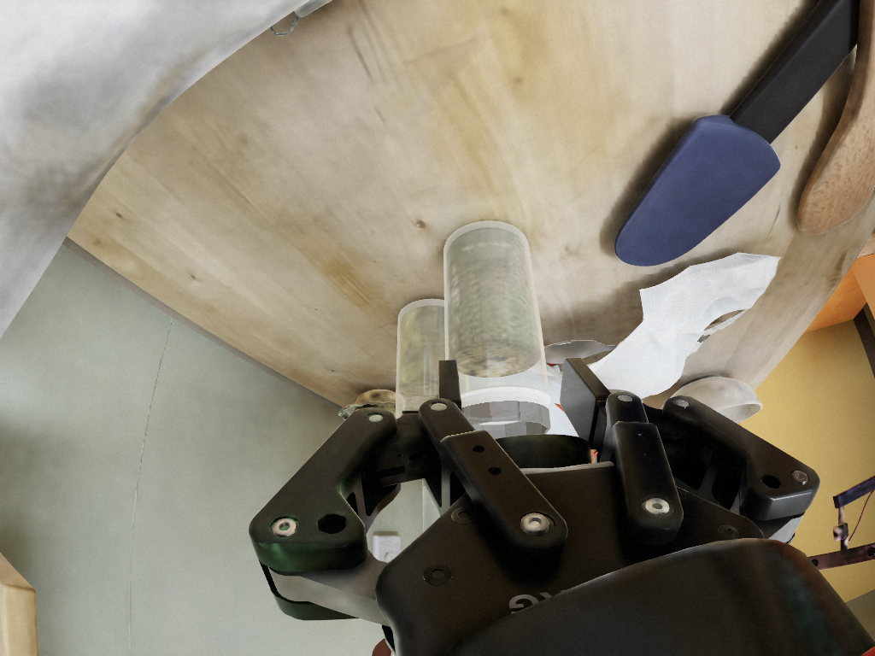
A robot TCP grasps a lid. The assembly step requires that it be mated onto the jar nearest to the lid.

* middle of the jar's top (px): [499, 434]
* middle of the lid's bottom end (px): [520, 454]
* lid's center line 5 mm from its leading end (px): [521, 468]
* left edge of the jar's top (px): [449, 438]
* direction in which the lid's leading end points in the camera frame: [-0.01, -0.85, 0.53]

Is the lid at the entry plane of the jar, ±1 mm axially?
no
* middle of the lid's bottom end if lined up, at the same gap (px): [501, 468]
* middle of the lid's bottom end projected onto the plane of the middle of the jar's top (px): [517, 414]

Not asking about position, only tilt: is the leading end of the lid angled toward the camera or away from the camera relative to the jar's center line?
away

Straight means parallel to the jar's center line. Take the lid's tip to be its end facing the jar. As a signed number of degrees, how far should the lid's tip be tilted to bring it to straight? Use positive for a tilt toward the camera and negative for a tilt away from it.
+3°

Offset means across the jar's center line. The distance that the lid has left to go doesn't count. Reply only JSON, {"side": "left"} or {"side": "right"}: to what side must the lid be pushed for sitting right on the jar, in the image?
{"side": "left"}

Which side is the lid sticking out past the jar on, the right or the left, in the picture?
right

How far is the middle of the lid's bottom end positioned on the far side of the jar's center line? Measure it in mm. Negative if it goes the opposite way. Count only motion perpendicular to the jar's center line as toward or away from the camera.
-28.5
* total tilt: 3°
